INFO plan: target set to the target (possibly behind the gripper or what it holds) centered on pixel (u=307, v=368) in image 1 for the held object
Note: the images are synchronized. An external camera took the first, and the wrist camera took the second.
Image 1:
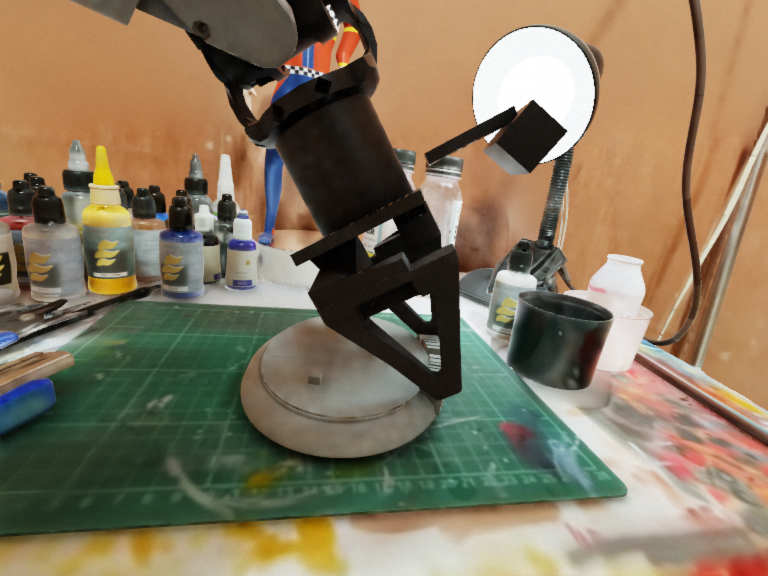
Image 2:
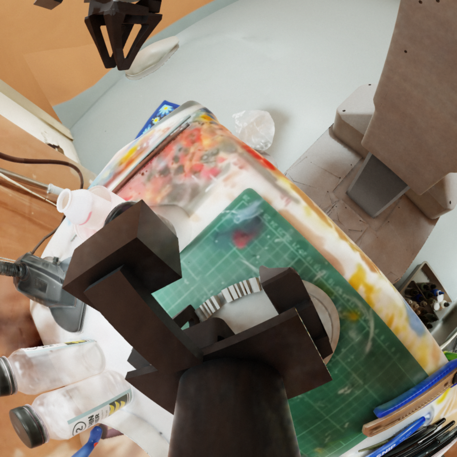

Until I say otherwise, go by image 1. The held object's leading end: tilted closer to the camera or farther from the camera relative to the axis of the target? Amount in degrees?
closer, 1°

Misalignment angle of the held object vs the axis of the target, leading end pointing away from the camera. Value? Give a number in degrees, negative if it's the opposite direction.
-1

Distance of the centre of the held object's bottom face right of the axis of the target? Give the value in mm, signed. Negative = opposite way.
26.0

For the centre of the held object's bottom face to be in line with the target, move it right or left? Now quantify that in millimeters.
left, 26.0 mm

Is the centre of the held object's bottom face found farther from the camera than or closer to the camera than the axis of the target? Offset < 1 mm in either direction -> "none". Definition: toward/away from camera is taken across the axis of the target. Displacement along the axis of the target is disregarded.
closer

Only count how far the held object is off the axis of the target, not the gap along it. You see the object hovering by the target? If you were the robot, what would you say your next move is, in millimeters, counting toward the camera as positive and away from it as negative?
-8.6 mm

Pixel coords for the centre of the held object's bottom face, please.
(347, 372)

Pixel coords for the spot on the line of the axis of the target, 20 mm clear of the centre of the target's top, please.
(309, 340)

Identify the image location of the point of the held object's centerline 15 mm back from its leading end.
(350, 350)

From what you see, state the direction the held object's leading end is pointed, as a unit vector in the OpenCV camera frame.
[-0.12, 0.95, 0.27]

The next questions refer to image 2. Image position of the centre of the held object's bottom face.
(260, 343)

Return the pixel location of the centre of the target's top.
(269, 367)

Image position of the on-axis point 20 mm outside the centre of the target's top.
(267, 375)

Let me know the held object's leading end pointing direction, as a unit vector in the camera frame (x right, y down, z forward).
[0.26, 0.21, 0.94]

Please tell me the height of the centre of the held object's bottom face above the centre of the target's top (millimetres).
4.1 mm

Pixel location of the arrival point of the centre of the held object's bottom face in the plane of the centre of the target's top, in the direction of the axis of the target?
(260, 342)

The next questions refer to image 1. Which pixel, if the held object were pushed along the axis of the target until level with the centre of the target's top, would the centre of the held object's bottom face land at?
(347, 377)
